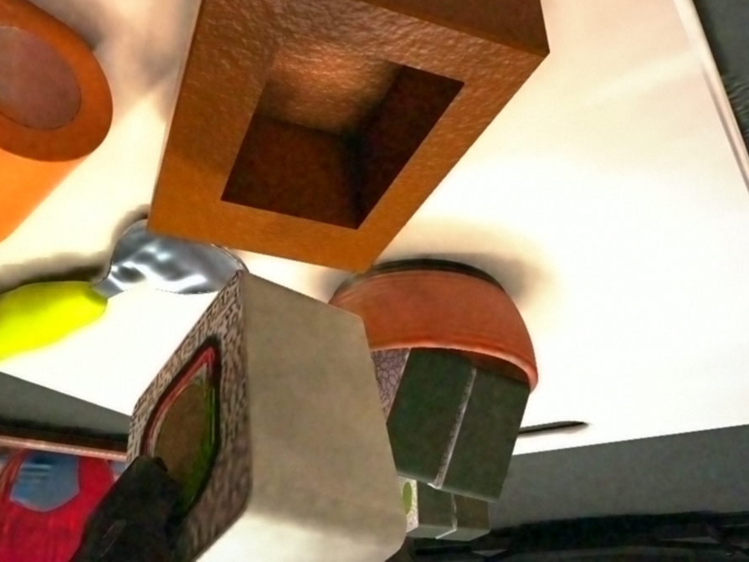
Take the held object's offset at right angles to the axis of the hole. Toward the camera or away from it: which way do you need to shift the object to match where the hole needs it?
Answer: Toward
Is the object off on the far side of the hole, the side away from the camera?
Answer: Yes
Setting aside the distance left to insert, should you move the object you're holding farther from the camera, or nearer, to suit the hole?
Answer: Nearer
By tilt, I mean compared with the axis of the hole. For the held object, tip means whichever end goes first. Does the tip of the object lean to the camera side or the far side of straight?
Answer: It leans to the far side, by 19°.
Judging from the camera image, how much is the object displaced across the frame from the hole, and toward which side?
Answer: 11 mm toward the left
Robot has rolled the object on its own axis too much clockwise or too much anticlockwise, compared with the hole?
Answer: clockwise
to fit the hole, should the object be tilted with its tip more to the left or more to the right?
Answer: right
